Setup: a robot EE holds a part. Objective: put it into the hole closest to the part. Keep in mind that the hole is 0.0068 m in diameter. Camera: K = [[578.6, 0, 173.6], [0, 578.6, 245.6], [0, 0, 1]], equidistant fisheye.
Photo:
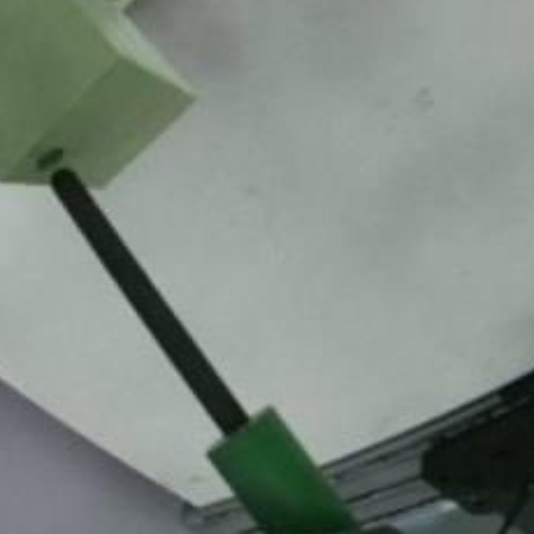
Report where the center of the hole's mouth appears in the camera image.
[50, 159]
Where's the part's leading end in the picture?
[57, 171]
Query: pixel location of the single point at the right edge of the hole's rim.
[63, 149]
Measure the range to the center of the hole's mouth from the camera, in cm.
11.8 cm
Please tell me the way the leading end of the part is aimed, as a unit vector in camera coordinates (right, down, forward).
[-0.58, -0.79, 0.23]
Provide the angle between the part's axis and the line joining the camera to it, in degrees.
64°
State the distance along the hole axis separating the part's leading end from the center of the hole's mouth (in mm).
2.0 mm
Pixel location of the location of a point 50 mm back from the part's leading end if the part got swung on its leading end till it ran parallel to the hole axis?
[206, 371]
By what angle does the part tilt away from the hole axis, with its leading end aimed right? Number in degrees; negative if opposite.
2
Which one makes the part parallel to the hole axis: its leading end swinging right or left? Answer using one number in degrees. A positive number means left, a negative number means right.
2
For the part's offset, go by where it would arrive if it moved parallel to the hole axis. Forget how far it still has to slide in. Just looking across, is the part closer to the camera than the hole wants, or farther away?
farther away
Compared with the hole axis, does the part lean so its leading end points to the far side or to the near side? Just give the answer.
far side
